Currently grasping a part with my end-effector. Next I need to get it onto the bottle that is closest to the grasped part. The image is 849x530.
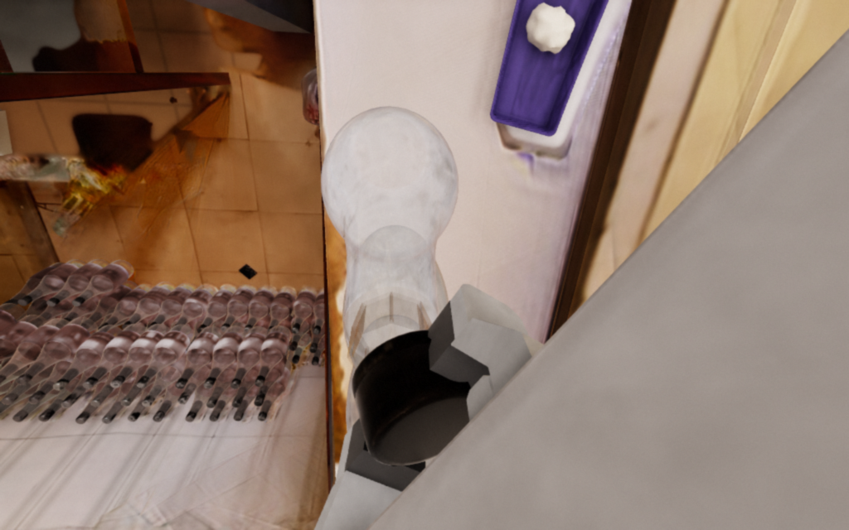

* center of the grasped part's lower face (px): (408,370)
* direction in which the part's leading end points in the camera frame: [-0.35, -0.59, 0.73]
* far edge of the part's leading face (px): (406,402)
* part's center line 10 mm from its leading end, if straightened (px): (410,399)
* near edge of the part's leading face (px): (411,330)
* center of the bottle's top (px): (392,355)
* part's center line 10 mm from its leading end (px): (421,402)
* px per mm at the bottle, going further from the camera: 2.8
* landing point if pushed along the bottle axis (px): (407,353)
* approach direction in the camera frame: [-0.08, -0.46, 0.89]
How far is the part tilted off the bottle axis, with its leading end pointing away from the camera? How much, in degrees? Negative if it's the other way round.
-12
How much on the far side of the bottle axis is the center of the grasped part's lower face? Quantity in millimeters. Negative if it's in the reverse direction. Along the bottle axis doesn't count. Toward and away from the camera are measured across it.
0
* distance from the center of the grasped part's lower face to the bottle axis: 4 mm
